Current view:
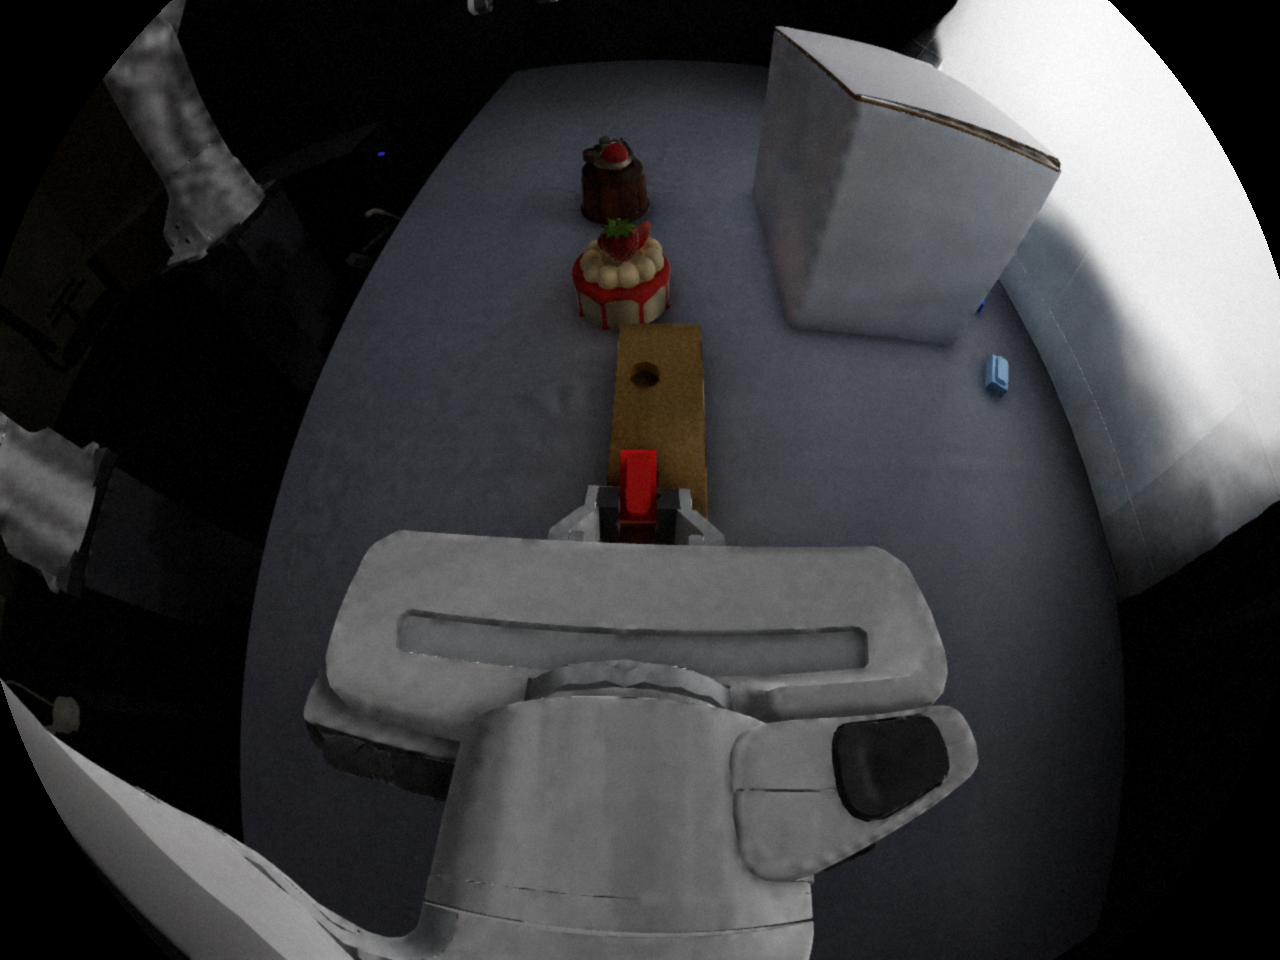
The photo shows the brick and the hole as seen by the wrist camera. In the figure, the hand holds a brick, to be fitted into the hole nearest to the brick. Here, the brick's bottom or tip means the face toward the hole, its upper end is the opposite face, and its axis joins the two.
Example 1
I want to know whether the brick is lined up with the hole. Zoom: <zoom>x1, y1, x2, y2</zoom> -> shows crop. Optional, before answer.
<zoom>560, 440, 690, 570</zoom>
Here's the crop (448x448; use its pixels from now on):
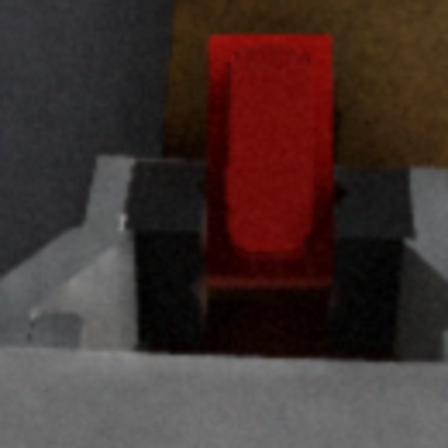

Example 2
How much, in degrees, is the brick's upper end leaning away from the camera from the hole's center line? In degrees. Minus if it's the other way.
-13

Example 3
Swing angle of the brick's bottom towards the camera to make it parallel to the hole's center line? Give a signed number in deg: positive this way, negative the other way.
13

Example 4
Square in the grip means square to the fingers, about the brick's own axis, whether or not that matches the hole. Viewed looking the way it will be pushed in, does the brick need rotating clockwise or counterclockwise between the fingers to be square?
clockwise

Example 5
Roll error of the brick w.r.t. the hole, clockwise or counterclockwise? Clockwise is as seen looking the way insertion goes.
Counterclockwise

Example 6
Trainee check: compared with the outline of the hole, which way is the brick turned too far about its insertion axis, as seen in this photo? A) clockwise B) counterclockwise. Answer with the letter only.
B

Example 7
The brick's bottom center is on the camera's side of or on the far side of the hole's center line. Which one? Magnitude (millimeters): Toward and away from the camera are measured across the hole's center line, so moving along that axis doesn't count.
Camera's side, 0.4 mm

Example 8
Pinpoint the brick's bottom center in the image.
(270, 168)

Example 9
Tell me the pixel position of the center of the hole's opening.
(273, 186)

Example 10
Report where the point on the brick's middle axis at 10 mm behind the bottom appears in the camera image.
(269, 154)

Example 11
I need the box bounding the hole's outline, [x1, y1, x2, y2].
[202, 76, 340, 303]

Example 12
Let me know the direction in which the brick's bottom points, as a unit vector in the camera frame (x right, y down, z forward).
[0.01, 0.20, 0.98]

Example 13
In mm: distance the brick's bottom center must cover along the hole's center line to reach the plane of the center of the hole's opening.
7.1 mm

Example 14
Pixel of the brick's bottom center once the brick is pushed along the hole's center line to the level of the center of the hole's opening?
(272, 189)

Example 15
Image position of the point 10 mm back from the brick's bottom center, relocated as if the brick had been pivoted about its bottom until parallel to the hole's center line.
(268, 137)

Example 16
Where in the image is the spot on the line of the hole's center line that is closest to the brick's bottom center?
(271, 165)
